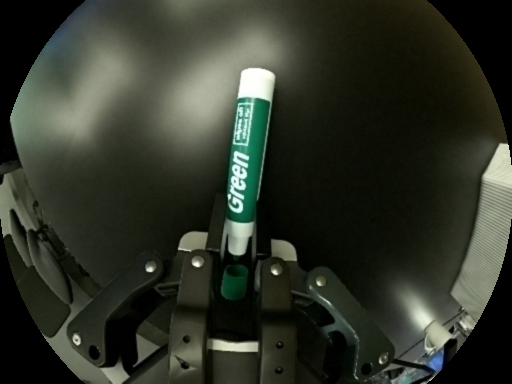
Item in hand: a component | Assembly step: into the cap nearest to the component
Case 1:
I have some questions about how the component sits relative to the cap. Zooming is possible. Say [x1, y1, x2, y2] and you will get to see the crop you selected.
[190, 190, 300, 300]
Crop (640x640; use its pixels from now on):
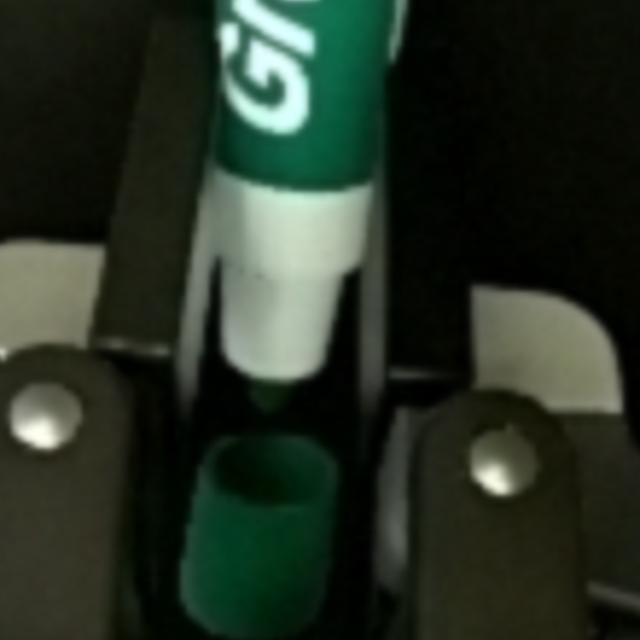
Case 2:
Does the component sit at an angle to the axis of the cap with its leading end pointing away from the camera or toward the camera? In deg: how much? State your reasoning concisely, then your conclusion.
If it were straight, the component would be seen about 53° from end-on
It's seen about 54° from end-on
Its rear end leans 54 - 53 = 1° away from the camera, so its leading end points toward the camera
Answer: toward, 1°
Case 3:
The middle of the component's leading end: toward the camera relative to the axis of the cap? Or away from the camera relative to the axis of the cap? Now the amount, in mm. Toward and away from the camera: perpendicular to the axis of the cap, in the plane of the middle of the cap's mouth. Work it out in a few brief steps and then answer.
Leading end at (269, 405), cap at (270, 467)
Gap along the axis ≈ 9.7 mm
Pushed straight in, it lands at (264, 470)
Its miss has a component of 3.1 px toward the camera
Scale that way ≈ 5.38 px/mm
Offset = 3.1 / 5.38 = 0.6 mm
Answer: toward, 0.6 mm
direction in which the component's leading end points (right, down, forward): [-0.13, 0.96, 0.24]
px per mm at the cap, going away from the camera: 5.4
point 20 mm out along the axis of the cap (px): (282, 326)
